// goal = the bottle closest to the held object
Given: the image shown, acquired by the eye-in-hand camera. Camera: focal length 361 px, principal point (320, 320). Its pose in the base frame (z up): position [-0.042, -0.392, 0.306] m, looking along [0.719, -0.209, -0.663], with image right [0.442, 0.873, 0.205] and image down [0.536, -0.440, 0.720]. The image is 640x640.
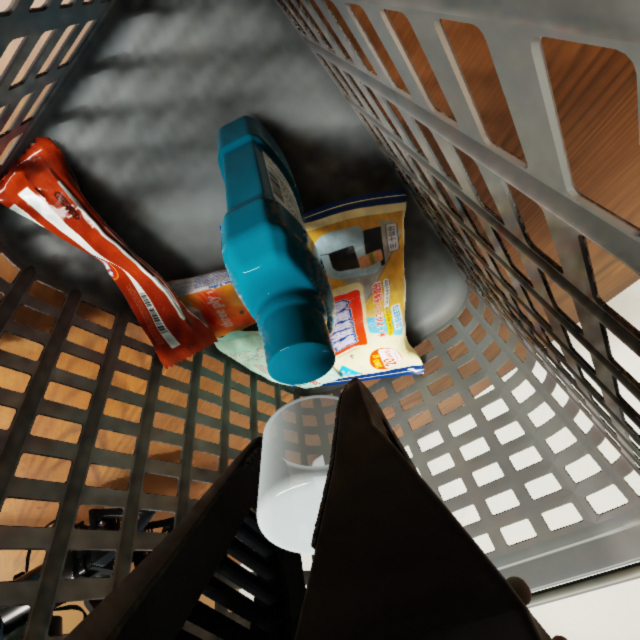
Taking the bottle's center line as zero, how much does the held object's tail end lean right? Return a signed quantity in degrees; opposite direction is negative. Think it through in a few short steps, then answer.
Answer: Leading end at (317, 434)
10 mm back along its center line: (320, 462)
If it were straight, that would be at (324, 466)
The difference has a component of 3.2 px left
At about 3.52 px/mm, that's 3.2 / 3.52 = 0.9 mm
Its tail end leans asin(0.9 / 10) = 5° that way, so its leading end points right
Answer: -5

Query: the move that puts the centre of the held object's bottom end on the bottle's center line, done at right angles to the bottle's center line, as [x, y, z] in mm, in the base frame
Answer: [5.3, -2.4, 0.0]

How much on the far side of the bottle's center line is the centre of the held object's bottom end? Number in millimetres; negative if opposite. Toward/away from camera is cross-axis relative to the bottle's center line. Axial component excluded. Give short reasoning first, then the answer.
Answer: Leading end at (317, 434), bottle at (302, 366)
Gap along the axis ≈ 29.7 mm
Pushed straight on, it lands at (301, 357)
Its miss has a component of 9.4 px towards the camera
Scale that way ≈ 1.6 px/mm
Offset = 9.4 / 1.6 = 5.9 mm
Answer: -5.9

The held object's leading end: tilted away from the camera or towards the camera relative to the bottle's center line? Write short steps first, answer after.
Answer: Leading end at (317, 434)
10 mm back along its center line: (320, 462)
If it were straight, that would be at (324, 466)
The difference has a component of 3.8 px towards the camera
At about 1.31 px/mm, that's 3.8 / 1.31 = 2.9 mm
Its tail end leans asin(2.9 / 10) = 17° that way, so its leading end points away from the camera
Answer: Away

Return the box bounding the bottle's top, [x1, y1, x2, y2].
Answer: [268, 344, 335, 386]

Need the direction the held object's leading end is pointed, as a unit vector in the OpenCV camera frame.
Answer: [-0.08, -0.51, 0.86]

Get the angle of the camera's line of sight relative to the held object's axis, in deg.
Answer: 48

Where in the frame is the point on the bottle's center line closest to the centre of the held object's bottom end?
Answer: (318, 442)
